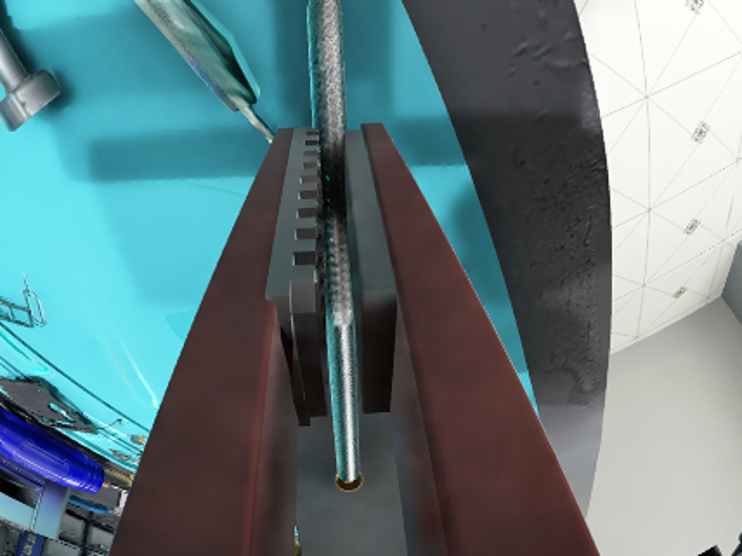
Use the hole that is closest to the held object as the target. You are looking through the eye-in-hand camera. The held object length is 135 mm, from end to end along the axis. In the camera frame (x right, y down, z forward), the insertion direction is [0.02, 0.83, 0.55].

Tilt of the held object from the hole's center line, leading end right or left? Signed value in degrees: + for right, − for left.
2
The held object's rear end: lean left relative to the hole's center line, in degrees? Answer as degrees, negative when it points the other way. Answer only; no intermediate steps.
2
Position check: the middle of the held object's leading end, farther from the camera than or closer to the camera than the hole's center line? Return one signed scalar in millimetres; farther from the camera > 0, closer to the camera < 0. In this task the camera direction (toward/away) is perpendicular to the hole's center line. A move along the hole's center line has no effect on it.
0.8
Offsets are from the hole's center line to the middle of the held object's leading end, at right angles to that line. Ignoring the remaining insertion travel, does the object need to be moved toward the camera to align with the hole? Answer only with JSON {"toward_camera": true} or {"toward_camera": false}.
{"toward_camera": true}
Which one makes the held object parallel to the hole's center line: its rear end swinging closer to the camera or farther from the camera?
Closer
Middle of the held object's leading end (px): (348, 474)
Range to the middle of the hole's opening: 11.3 cm
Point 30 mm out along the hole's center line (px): (349, 434)
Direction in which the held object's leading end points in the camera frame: [0.05, 0.98, 0.21]
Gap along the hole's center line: 1.3 mm
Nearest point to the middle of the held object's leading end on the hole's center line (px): (348, 477)
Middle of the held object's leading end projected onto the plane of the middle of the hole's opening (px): (348, 476)
